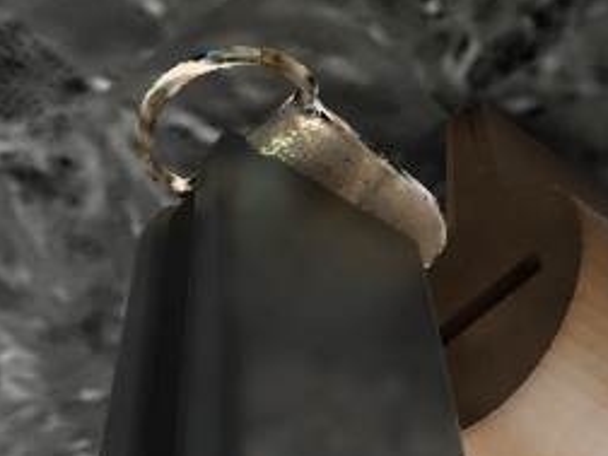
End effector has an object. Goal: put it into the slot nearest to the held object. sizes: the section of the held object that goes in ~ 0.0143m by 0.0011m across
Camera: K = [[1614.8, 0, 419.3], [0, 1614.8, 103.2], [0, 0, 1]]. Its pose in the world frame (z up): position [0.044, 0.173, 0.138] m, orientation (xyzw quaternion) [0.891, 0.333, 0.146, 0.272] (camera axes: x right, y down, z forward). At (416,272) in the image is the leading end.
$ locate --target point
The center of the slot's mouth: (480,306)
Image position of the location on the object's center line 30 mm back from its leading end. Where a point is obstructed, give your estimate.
(164,77)
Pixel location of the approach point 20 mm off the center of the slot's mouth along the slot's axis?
(316,201)
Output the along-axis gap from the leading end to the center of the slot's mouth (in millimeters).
7.8 mm
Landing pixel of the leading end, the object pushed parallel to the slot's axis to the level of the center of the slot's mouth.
(478,311)
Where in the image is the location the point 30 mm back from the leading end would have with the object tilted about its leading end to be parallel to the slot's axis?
(149,102)
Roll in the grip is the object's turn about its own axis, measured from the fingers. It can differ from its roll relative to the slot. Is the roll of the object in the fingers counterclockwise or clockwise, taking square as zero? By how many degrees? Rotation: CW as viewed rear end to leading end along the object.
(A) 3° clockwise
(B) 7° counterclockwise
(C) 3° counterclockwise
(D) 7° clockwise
D
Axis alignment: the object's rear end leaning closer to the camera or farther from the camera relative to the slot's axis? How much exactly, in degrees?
Farther, 1°
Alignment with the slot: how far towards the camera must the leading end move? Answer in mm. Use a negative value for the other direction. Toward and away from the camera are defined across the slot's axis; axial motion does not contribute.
-0.2
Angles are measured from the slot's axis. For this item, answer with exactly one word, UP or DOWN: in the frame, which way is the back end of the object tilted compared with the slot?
UP
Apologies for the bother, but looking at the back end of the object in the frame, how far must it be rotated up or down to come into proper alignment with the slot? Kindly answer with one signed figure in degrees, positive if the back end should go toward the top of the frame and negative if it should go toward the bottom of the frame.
-5°
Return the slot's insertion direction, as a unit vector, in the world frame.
[1.00, 0.00, 0.00]
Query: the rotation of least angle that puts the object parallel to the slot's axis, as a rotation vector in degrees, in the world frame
[0, 4, 3]
